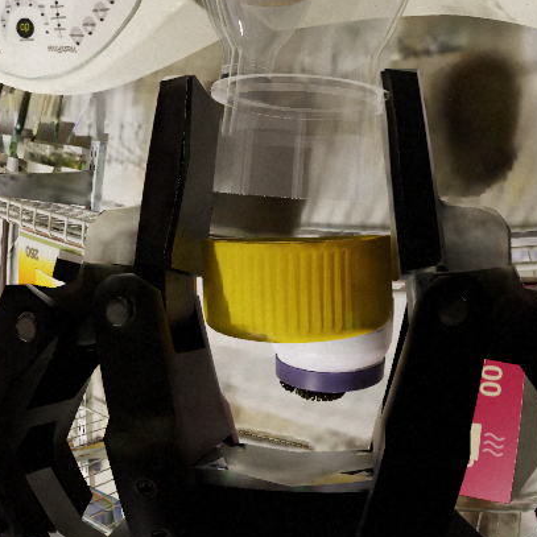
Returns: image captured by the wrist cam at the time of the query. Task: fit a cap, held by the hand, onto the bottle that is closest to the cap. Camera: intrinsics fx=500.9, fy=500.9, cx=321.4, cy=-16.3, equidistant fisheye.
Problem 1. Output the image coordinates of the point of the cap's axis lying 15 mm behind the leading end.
[298, 316]
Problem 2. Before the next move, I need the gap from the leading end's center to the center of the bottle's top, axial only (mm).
8 mm
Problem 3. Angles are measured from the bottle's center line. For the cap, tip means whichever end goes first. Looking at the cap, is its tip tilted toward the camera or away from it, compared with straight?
away
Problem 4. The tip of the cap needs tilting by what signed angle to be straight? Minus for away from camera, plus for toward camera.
+3.4°
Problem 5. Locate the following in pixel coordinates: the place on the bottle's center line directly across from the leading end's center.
[292, 241]
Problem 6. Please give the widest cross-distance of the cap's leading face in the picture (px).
189 px
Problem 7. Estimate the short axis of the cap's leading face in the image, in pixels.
6 px
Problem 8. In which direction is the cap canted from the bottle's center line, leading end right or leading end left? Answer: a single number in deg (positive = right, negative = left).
-5.2
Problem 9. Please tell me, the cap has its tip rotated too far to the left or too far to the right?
Too far to the left.
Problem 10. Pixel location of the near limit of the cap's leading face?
[295, 241]
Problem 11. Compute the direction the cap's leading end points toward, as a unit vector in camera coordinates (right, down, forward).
[-0.04, -0.88, 0.46]
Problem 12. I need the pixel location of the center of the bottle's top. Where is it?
[295, 198]
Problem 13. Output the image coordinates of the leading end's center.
[295, 239]
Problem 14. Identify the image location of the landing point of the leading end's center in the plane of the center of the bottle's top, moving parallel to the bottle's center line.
[298, 199]
